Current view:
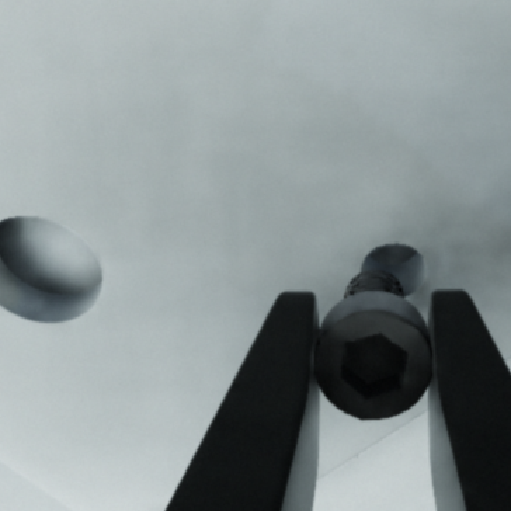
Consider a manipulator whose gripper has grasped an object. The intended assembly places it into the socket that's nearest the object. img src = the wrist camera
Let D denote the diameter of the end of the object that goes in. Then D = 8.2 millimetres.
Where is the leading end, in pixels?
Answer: (374, 297)
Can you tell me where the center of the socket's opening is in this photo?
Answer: (394, 271)
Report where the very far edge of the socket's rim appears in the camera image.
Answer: (395, 298)
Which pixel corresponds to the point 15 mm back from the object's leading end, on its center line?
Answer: (374, 330)
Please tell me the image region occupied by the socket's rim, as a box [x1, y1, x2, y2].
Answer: [362, 244, 425, 298]
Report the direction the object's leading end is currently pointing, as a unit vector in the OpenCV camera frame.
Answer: [0.00, -0.26, 0.97]
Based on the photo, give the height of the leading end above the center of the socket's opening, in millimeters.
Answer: 2.9
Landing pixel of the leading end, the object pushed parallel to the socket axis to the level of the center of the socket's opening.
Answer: (374, 286)
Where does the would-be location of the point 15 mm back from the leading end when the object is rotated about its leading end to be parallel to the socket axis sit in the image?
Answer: (376, 363)
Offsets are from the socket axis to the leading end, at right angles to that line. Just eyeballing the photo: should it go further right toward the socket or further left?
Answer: It should go further right.
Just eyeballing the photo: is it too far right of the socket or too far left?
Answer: It's too far left.
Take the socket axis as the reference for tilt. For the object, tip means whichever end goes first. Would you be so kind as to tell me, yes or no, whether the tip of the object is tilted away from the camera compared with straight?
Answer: Yes
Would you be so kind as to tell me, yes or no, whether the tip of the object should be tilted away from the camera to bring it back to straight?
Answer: No
